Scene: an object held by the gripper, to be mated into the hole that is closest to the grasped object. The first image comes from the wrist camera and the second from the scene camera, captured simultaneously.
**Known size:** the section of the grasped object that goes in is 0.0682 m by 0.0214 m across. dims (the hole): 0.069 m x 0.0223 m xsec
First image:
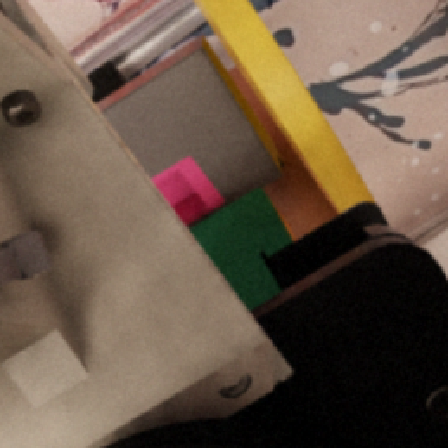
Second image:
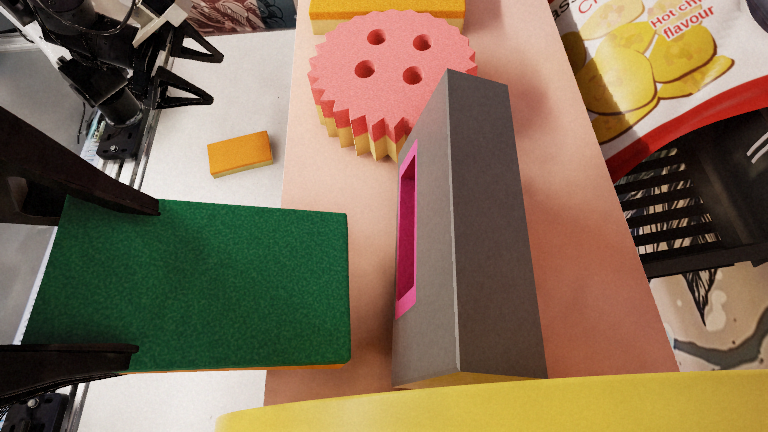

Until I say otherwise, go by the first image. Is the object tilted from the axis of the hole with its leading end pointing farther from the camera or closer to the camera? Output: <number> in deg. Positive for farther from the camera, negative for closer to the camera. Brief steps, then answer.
Leading end at (205, 245)
10 mm back along its center line: (207, 255)
If it were straight, that would be at (204, 257)
The difference has a component of 2.0 px closer to the camera
At about 2.2 px/mm, that's 2.0 / 2.2 = 0.9 mm
Its rear end leans asin(0.9 / 10) = 5° that way, so its leading end points farther from the camera
=> 5
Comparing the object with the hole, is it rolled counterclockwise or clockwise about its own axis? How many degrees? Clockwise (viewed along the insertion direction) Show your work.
Across its leading end, its midline runs from (136, 287) to (274, 203)
Matched to the hole, that would run from (137, 288) to (273, 202)
So it's rolled about 1° clockwise
=> Clockwise, 1°
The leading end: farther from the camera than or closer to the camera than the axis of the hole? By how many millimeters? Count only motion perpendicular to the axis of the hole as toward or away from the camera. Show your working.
The first image: leading end at (205, 245), hole at (129, 225)
The second image: leading end at (344, 288), hole at (406, 225)
Let g be the gap along the axis, d the offset away from the first image's camera, and s the offset to the right in the first image
s ≈ 33.1 mm
In the first image it looks 0.4 mm out along the axis: 0.45 g + 0.88 d - 0.12 s = 0.4
In the second image it looks 23.2 mm out along the axis: 0.96 g + 0.28 d + 0.07 s = 23.2
Solving: g = 23.9 mm, d = -7.2 mm
=> Closer, 7.2 mm
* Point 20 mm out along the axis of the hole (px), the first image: (124, 246)
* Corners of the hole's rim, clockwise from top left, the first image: (53, 244), (179, 167), (207, 206), (83, 279)
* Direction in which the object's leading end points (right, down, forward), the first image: [-0.14, -0.35, 0.92]
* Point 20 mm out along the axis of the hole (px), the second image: (366, 218)
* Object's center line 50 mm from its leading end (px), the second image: (230, 286)
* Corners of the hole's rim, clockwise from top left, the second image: (415, 153), (414, 288), (397, 301), (400, 176)
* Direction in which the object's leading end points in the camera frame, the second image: [0.95, 0.08, 0.30]
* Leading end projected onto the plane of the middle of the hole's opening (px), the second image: (394, 294)
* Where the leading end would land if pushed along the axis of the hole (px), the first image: (205, 221)
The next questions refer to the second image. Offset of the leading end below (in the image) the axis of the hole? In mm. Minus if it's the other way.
33.7
